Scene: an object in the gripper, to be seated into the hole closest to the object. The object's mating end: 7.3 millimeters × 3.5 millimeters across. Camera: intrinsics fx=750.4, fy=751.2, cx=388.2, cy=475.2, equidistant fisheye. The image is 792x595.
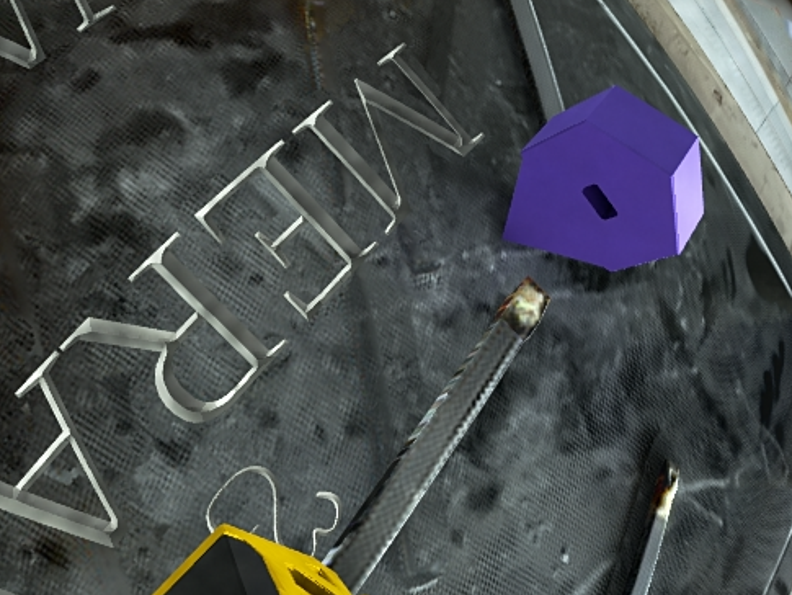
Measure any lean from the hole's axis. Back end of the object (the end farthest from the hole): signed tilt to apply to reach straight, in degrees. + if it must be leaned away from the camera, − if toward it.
-8°
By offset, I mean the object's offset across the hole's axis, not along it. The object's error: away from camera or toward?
Toward the camera.
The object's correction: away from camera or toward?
Away from the camera.
